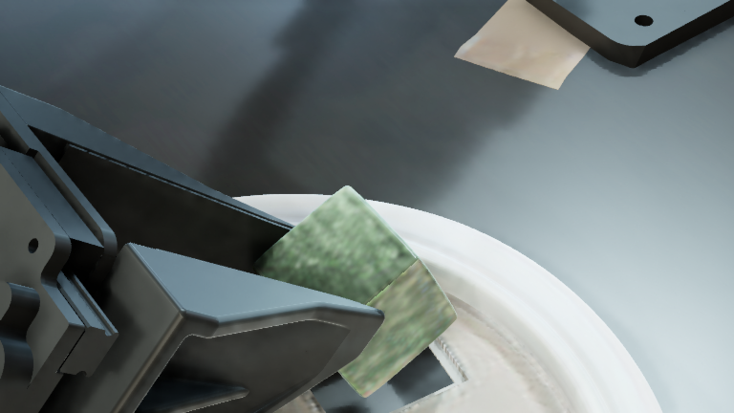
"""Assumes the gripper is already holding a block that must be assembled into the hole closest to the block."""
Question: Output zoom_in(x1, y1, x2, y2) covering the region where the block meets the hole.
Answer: zoom_in(130, 23, 520, 413)
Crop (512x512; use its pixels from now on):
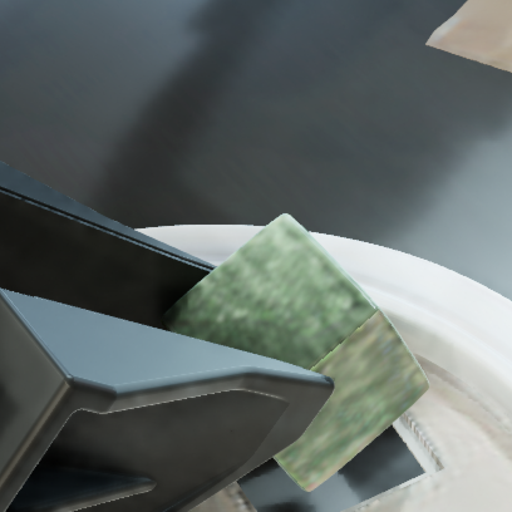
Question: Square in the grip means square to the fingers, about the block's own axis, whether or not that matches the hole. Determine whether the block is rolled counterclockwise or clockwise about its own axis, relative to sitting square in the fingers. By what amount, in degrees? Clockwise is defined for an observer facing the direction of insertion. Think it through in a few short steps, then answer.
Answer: Across its lower end, its midline runs from [263, 444] to [387, 337]
Square in the fingers, that would run from [264, 446] to [386, 336]
So it's rolled about 2° clockwise
Answer: 2 deg clockwise
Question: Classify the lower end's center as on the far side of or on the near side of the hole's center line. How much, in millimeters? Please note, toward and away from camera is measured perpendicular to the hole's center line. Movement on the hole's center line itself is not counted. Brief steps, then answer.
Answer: Lower end at [325, 391], hole at [314, 435]
Gap along the axis ≈ 9.2 mm
Pushed straight in, it lands at [326, 423]
Its miss has a component of 11.8 px to the far side
Scale that way ≈ 4.25 px/mm
Offset = 11.8 / 4.25 = 2.8 mm
Answer: 2.8 mm to the far side
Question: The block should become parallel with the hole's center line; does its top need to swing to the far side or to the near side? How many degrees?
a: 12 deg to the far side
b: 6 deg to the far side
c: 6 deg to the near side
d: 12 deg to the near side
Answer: a
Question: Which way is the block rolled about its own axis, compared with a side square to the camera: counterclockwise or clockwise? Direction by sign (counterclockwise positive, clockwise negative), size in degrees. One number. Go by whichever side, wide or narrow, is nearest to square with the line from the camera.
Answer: +4
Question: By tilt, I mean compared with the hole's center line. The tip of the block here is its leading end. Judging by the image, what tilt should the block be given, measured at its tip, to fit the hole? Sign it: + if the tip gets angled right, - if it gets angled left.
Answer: -19°
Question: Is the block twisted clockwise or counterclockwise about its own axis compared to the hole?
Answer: Counterclockwise
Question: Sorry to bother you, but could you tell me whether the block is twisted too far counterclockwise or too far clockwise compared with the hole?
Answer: Counterclockwise
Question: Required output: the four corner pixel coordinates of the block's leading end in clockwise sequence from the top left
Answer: [220, 393], [341, 289], [436, 388], [309, 499]
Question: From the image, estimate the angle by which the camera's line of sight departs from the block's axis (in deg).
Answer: 34
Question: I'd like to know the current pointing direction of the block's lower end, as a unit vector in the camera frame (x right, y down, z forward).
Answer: [0.35, 0.52, 0.78]
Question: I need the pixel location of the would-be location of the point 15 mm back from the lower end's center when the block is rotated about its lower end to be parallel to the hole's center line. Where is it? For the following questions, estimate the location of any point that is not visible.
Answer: [324, 334]
